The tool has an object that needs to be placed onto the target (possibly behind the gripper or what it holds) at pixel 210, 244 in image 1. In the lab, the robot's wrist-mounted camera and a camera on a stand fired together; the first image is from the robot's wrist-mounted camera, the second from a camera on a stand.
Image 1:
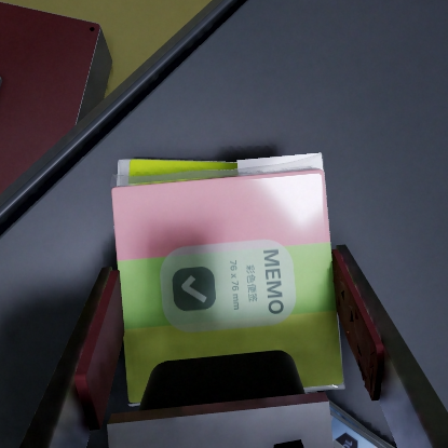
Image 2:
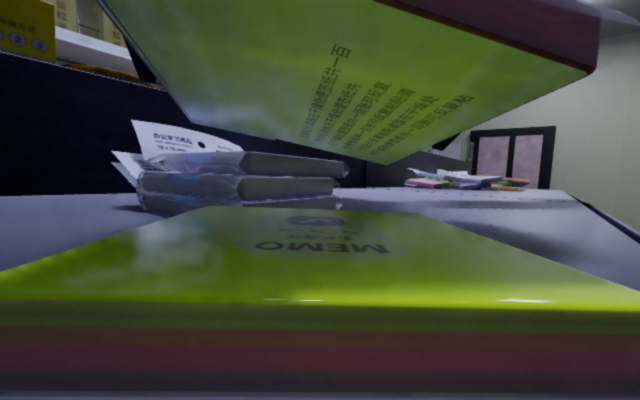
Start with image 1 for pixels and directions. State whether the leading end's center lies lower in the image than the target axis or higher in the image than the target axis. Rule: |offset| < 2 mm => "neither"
lower
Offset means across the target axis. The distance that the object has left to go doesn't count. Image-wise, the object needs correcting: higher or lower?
Higher
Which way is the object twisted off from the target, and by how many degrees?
Counterclockwise, 6°
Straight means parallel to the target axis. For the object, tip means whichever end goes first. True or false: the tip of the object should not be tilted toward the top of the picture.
True
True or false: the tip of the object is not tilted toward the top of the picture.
False
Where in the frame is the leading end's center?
[229, 278]
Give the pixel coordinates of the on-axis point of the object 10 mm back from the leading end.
[228, 287]
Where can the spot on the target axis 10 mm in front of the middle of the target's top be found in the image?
[213, 246]
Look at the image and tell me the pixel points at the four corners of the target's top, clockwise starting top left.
[127, 157], [292, 163], [295, 333], [116, 339]
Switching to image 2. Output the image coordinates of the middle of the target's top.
[318, 228]
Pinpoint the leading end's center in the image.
[305, 106]
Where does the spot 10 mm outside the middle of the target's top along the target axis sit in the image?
[319, 185]
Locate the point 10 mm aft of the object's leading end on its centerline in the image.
[313, 70]
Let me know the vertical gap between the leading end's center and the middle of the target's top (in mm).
30 mm
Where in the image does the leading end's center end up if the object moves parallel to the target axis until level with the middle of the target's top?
[301, 221]
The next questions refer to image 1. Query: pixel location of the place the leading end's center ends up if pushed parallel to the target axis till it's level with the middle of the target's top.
[219, 268]
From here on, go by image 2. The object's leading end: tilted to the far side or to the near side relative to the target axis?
near side
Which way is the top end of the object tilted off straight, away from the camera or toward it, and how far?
Away from the camera, 10 degrees
